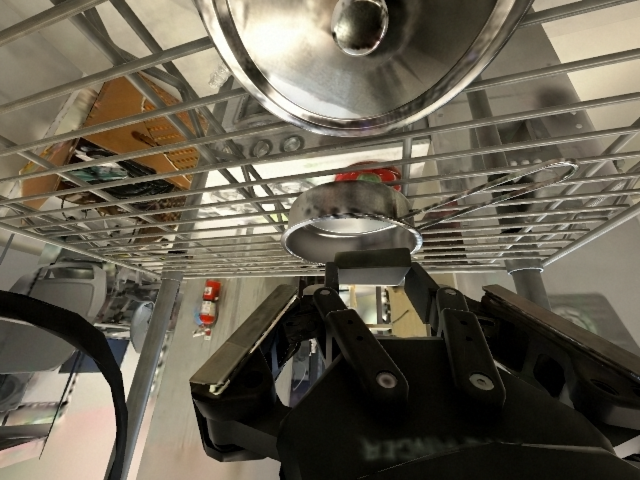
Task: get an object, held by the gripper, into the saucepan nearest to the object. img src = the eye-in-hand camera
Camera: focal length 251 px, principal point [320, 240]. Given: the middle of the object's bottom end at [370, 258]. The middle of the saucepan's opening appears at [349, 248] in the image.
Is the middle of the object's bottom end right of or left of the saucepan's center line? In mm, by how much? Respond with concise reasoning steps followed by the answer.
Leading end at [370, 258], saucepan at [349, 248]
Gap along the axis ≈ 7.9 mm
Pushed straight in, it lands at [370, 247]
Its miss has a component of 21.2 px right
Scale that way ≈ 1.41 px/mm
Offset = 21.2 / 1.41 = 15.0 mm
Final answer: right, 15.0 mm

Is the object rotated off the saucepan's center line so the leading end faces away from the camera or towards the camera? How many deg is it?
away, 6 deg

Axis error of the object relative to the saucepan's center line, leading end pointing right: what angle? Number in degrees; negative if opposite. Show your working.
Leading end at [370, 258]
10 mm back along its center line: [372, 271]
If it were straight, that would be at [371, 272]
The difference has a component of 0.8 px right
At about 1.49 px/mm, that's 0.8 / 1.49 = 0.5 mm
Its rear end leans asin(0.5 / 10) = 3° that way, so its leading end points left
Final answer: -3

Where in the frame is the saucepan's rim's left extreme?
[288, 248]

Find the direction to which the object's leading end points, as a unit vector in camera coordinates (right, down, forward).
[0.01, -0.87, 0.48]

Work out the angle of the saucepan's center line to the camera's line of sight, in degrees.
69 deg

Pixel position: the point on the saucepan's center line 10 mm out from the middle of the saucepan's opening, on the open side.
[349, 261]

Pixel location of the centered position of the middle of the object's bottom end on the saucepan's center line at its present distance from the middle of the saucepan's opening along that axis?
[349, 258]
